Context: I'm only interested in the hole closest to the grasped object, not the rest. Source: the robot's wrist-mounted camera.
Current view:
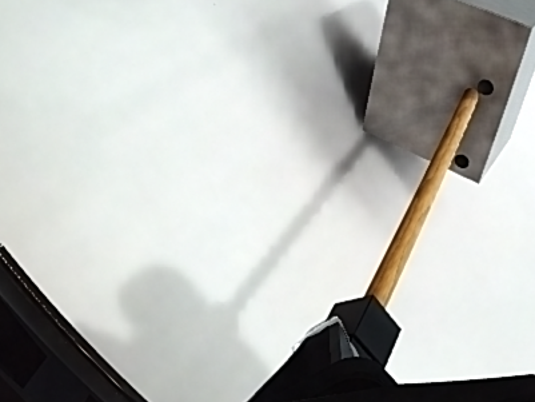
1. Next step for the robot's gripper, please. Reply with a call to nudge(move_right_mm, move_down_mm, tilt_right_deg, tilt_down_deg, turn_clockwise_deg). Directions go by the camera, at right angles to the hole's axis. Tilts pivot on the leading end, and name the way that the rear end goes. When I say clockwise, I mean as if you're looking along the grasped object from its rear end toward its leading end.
nudge(6.7, -4.4, -9, -4, 0)
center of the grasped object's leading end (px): [471, 93]
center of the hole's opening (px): [485, 87]
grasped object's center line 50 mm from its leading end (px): [450, 141]
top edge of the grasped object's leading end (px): [472, 87]
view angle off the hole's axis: 27.7 deg
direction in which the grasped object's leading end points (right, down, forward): [0.32, -0.52, 0.79]
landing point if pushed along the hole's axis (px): [472, 92]
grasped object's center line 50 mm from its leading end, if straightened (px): [434, 132]
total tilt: 9.6 deg
